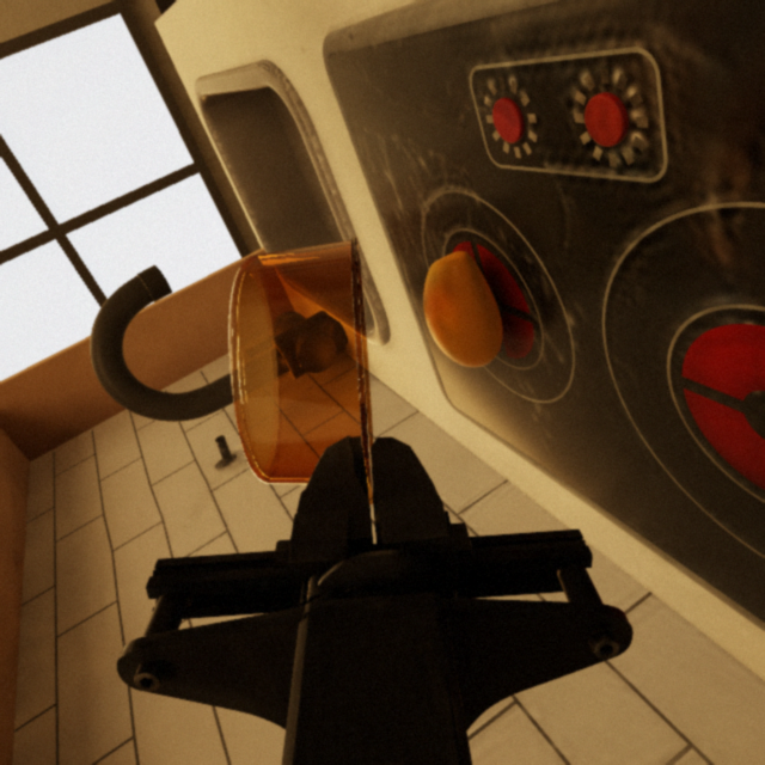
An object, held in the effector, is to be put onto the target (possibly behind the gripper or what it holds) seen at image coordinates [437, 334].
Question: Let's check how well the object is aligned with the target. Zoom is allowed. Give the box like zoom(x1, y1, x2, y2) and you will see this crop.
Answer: zoom(190, 190, 550, 550)
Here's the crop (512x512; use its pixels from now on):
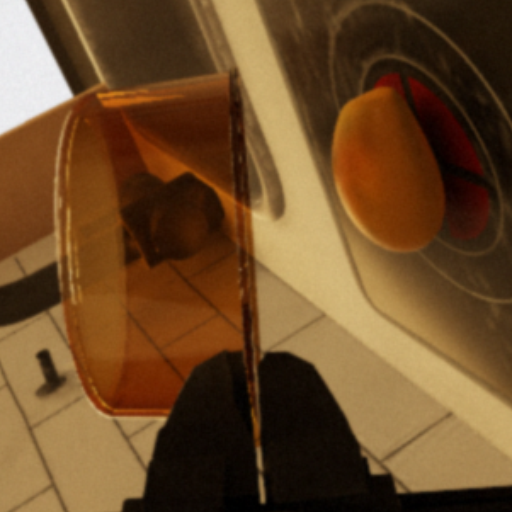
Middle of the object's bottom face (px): (250, 246)
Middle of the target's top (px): (351, 205)
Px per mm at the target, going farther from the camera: 1.3
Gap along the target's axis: 33 mm
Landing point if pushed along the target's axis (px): (359, 182)
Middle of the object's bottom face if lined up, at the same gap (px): (249, 266)
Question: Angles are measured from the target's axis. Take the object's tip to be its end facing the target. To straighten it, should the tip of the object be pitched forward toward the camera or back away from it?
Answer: The tip should be pitched back away from the camera.
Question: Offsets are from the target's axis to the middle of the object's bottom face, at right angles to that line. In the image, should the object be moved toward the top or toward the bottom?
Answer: Bottom
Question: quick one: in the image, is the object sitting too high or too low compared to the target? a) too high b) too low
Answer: a
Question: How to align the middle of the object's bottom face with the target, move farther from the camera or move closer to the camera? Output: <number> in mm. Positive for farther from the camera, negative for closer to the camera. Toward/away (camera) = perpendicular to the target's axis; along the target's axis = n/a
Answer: 13
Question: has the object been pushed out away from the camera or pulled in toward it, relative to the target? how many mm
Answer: pulled in toward the camera, 13 mm
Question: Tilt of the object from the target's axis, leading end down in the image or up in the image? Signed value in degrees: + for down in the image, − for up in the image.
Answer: 27
